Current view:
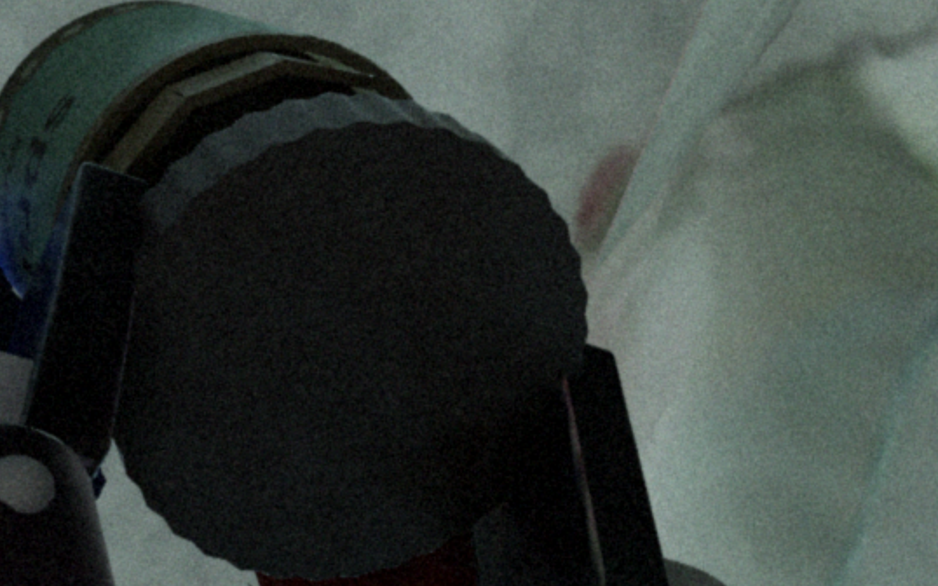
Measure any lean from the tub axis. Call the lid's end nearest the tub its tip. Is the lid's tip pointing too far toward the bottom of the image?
No
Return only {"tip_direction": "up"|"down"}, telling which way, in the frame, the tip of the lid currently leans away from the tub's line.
{"tip_direction": "up"}
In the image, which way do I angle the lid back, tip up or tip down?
Tip down
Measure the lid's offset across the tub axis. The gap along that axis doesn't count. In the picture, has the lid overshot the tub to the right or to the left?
It has overshot to the right.
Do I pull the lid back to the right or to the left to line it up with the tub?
left
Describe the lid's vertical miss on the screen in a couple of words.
Too far down
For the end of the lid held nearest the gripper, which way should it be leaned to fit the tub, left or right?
right
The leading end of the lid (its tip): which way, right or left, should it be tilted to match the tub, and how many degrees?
Left, 7°
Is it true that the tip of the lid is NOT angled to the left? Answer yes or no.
yes
